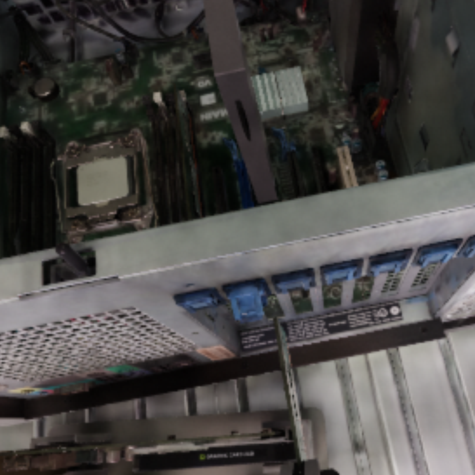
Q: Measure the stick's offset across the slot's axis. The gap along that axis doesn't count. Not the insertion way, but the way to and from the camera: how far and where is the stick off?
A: 19.3 mm too close to the camera

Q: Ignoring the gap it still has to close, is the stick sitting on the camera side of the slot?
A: Yes
